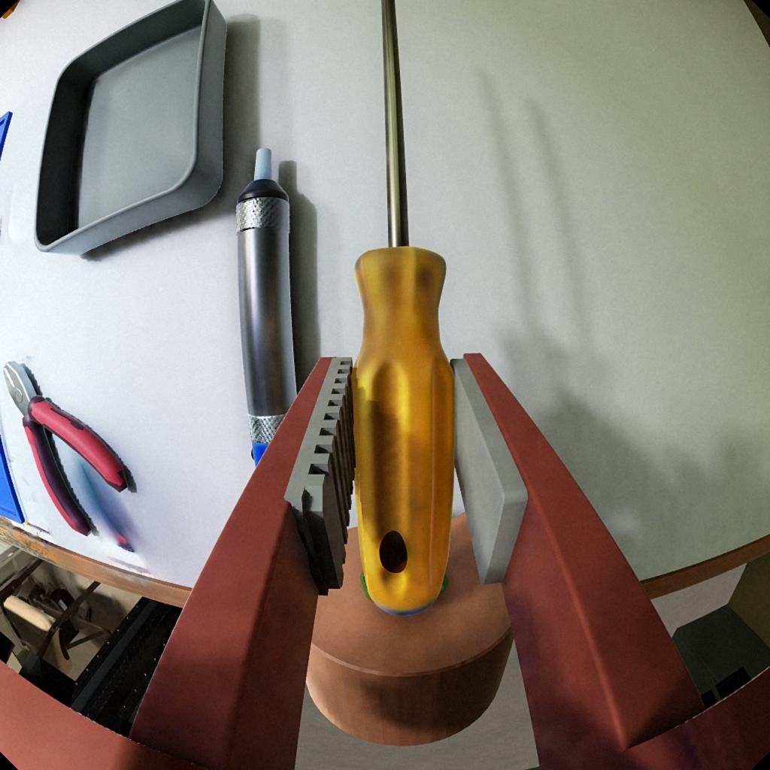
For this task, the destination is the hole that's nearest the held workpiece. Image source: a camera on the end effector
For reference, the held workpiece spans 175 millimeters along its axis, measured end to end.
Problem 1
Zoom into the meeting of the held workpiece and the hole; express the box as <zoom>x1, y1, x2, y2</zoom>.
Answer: <zoom>160, 300, 630, 770</zoom>
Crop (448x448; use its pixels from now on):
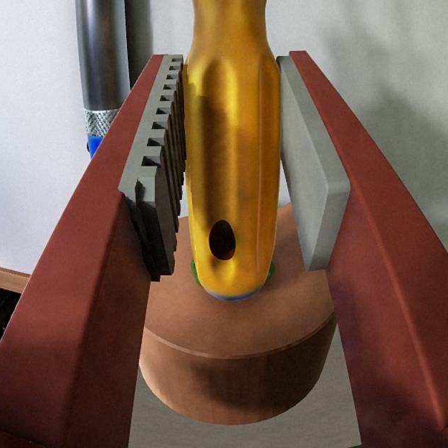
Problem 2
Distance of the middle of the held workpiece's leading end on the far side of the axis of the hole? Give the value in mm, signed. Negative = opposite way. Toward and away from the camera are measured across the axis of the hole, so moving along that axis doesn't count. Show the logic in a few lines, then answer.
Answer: Leading end at [232, 288], hole at [232, 266]
Gap along the axis ≈ 2.9 mm
Pushed straight in, it lands at [232, 296]
Its miss has a component of 29.9 px toward the camera
Scale that way ≈ 2.44 px/mm
Offset = 29.9 / 2.44 = 12.3 mm
Answer: -12.3
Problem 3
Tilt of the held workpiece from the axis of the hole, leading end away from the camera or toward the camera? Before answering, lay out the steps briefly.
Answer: If it were straight, the held workpiece would be seen about 45° from end-on
It's seen about 52° from end-on
Its rear end leans 52 - 45 = 7° away from the camera, so its leading end points toward the camera
Answer: Toward
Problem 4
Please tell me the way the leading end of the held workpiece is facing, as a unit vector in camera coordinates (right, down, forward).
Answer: [0.02, 1.00, 0.06]
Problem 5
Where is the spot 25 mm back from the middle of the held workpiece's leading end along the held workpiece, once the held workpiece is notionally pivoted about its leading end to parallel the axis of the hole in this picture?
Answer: [232, 205]
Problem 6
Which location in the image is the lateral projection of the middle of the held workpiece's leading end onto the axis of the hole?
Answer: [232, 258]
